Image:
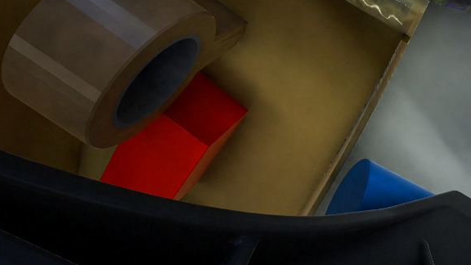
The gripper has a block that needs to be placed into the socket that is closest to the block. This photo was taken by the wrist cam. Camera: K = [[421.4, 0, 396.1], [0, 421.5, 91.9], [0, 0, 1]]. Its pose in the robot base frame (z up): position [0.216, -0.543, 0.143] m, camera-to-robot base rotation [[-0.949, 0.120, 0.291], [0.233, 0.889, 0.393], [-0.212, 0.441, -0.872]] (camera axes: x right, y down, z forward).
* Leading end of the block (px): (342, 204)
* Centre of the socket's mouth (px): (160, 80)
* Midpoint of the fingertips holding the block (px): (434, 228)
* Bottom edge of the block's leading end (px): (318, 253)
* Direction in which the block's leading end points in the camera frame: [-0.83, -0.48, -0.27]
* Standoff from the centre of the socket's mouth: 63.0 mm
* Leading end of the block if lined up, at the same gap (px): (339, 204)
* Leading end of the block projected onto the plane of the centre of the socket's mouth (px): (155, 74)

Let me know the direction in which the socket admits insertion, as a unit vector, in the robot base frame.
[0.66, -0.75, 0.00]

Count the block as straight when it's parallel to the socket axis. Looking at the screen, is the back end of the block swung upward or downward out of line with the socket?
upward

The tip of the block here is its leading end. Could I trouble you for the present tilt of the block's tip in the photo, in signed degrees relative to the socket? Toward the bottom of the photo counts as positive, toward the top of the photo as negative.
+8°

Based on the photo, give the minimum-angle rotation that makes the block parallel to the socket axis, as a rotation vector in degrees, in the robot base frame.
[9, 7, -1]

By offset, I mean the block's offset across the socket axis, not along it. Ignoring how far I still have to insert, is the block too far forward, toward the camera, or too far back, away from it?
It's too far forward.

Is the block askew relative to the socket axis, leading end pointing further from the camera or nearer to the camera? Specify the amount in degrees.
8° nearer

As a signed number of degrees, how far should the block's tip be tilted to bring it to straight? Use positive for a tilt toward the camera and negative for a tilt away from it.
-8°

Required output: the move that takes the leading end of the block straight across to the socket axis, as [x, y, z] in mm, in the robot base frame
[3.7, 3.2, -4.0]
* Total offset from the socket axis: 6.3 mm
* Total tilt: 11°
